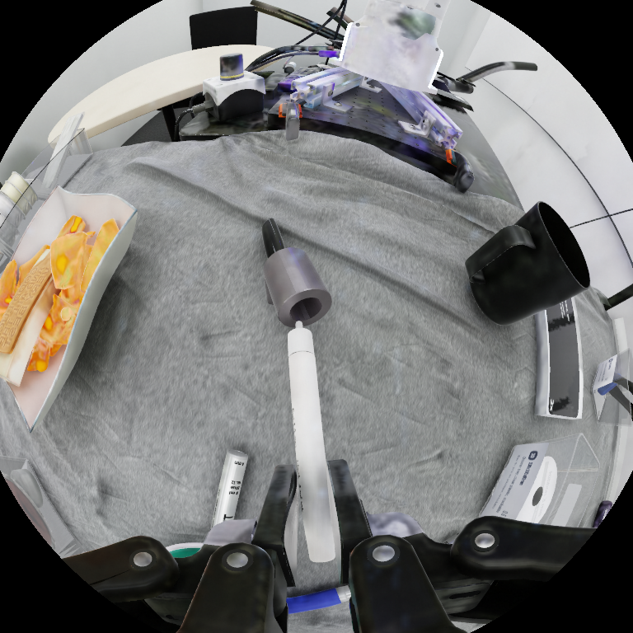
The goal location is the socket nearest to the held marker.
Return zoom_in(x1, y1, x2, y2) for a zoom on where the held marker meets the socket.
zoom_in(240, 250, 380, 390)
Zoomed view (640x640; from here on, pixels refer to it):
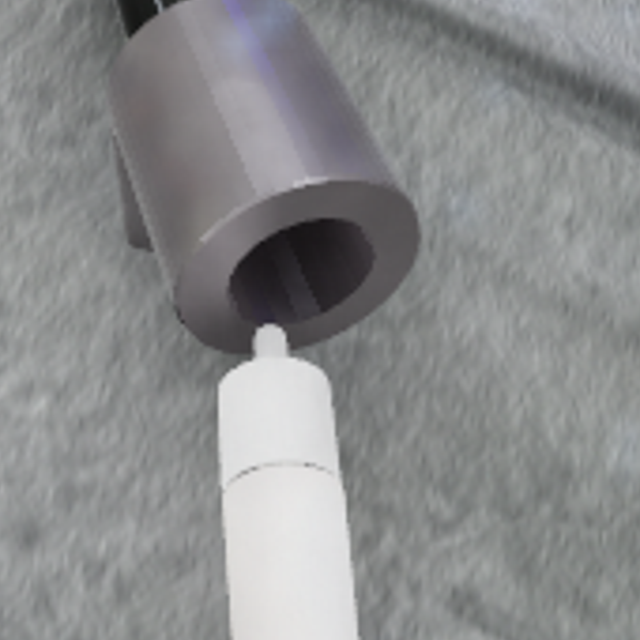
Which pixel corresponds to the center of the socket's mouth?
(302,274)
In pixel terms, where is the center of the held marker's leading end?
(269,328)
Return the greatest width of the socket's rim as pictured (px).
156
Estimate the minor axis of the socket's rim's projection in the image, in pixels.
92
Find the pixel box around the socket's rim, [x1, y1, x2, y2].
[227, 218, 374, 325]
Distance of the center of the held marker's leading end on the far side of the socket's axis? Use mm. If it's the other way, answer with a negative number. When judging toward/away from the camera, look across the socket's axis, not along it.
4.5
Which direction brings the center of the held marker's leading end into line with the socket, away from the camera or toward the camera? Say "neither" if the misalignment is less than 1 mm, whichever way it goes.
toward
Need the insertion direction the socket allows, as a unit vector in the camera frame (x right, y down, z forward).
[-0.36, -0.75, 0.56]
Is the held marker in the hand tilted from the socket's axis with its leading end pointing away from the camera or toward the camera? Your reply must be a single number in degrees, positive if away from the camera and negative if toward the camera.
7
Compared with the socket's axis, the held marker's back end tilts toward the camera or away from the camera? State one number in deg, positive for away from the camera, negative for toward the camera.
-7
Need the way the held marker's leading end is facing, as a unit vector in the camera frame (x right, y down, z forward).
[-0.10, -0.76, 0.65]
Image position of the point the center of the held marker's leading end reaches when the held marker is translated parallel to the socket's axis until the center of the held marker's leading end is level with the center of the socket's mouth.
(264,316)
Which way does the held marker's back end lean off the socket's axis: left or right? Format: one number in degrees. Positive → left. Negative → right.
14
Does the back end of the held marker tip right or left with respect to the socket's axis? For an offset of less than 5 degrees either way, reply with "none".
left
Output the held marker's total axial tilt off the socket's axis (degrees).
15
